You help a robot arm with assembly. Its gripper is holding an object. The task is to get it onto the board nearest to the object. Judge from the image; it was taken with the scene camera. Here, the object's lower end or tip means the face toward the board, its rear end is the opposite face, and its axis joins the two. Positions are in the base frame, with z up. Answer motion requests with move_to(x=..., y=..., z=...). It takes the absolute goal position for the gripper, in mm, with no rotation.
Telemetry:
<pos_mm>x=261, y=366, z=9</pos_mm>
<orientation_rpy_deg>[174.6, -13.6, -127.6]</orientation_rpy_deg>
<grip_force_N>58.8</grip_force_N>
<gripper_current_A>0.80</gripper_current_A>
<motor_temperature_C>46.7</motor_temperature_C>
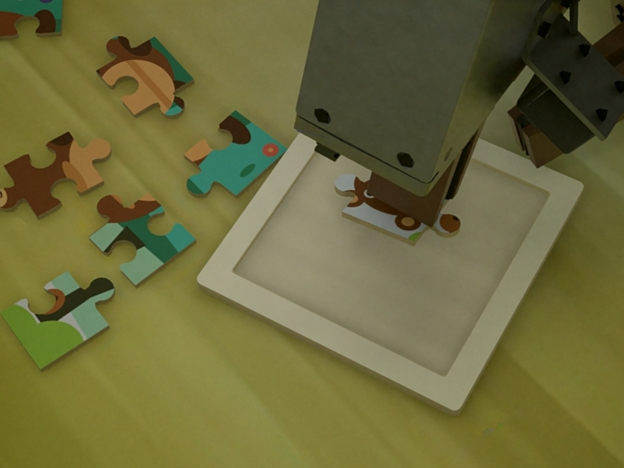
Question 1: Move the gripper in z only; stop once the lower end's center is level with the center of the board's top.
move_to(x=261, y=366, z=-10)
